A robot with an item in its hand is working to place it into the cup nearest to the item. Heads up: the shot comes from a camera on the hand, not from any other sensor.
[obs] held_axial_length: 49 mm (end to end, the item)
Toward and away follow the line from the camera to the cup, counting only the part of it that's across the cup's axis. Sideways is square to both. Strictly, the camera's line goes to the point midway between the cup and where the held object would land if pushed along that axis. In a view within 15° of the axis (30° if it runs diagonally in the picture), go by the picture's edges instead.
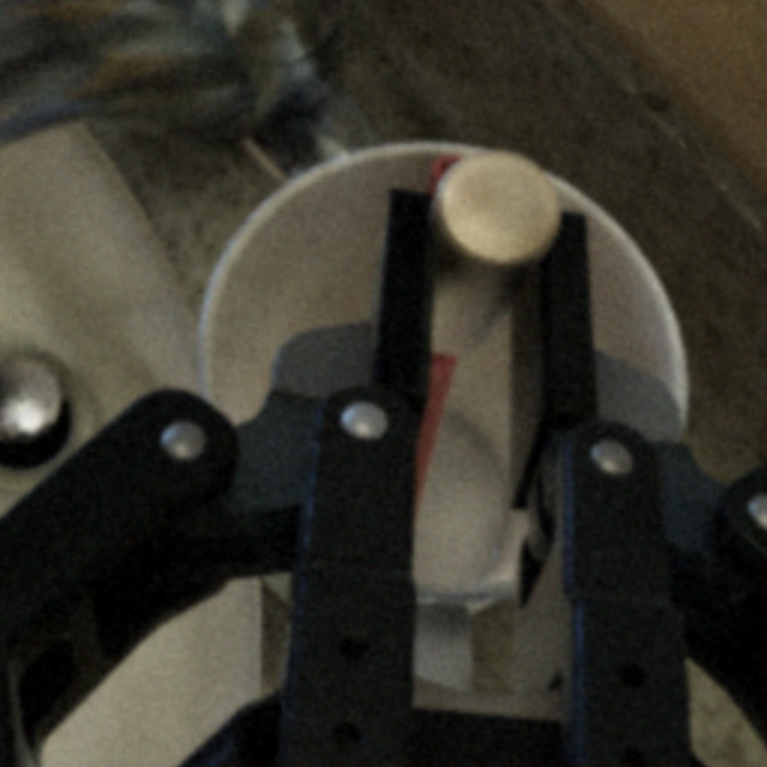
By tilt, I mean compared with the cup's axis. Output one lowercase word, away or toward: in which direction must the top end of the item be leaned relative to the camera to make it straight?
away
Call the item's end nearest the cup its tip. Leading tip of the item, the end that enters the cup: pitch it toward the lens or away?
Toward the lens
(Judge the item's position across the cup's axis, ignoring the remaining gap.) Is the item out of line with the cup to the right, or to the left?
left
